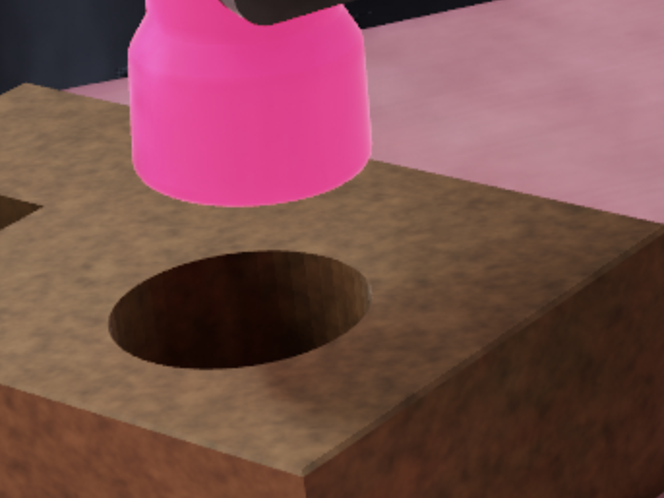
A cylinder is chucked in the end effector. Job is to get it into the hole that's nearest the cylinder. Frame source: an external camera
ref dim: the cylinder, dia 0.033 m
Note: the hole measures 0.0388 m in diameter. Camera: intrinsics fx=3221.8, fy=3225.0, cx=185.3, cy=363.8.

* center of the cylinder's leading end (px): (253,167)
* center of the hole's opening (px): (239,307)
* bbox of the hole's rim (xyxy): [107, 250, 372, 369]
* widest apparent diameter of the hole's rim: 266 px
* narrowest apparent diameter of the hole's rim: 114 px
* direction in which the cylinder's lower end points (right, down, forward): [0.07, 0.91, 0.41]
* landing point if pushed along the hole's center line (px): (276,348)
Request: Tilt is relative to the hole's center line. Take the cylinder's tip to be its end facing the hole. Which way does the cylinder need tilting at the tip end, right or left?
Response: Right
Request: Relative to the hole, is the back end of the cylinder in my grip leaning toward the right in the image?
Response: Yes
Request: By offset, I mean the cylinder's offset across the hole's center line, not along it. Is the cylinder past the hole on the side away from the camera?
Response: No
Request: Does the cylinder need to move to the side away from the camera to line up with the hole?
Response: Yes
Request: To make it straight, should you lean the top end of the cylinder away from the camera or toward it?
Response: toward
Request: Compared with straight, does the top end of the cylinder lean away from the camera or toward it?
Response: away
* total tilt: 4°
